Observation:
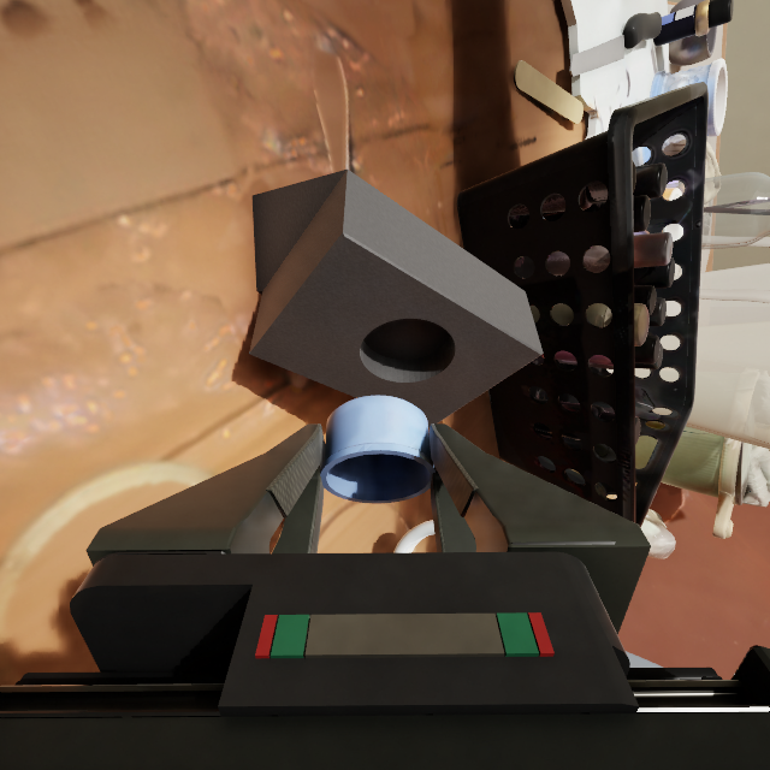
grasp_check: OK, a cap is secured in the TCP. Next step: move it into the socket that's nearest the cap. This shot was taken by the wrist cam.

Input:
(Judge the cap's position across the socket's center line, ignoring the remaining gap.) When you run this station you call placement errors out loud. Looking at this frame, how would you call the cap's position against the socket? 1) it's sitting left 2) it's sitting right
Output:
1
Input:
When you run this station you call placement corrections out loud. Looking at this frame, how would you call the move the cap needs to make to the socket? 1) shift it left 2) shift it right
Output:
2
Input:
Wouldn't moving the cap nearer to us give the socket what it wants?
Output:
No
